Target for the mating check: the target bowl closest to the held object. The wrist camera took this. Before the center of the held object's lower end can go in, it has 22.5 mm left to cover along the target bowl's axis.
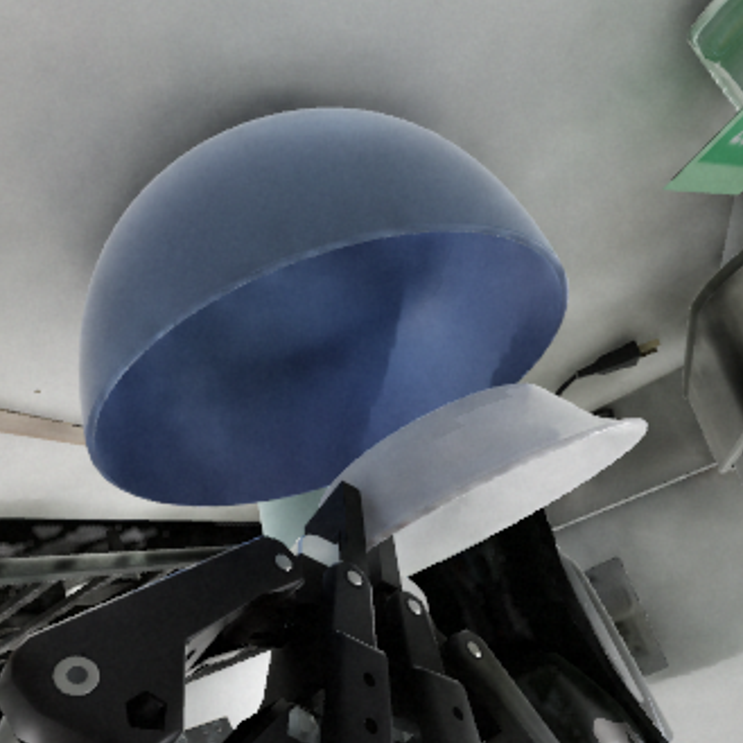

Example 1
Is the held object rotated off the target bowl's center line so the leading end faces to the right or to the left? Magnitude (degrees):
6° left
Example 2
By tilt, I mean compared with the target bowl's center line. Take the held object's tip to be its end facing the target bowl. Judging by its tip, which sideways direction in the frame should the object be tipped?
Right
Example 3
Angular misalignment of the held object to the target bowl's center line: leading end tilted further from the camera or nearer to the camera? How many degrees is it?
0°
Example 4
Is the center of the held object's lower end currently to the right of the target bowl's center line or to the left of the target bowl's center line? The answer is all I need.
Right
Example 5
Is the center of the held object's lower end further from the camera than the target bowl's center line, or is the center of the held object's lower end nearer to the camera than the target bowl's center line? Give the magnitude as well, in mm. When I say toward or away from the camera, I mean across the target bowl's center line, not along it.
21.3 mm further
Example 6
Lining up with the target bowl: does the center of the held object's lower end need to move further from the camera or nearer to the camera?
Nearer
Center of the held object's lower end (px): [426, 456]
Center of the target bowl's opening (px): [338, 412]
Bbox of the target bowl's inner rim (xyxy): [94, 226, 559, 505]
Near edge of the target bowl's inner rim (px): [255, 272]
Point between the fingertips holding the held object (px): [345, 516]
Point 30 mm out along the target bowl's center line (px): [366, 485]
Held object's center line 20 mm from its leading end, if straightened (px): [446, 502]
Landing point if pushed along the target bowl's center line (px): [406, 407]
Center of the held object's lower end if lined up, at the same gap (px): [359, 466]
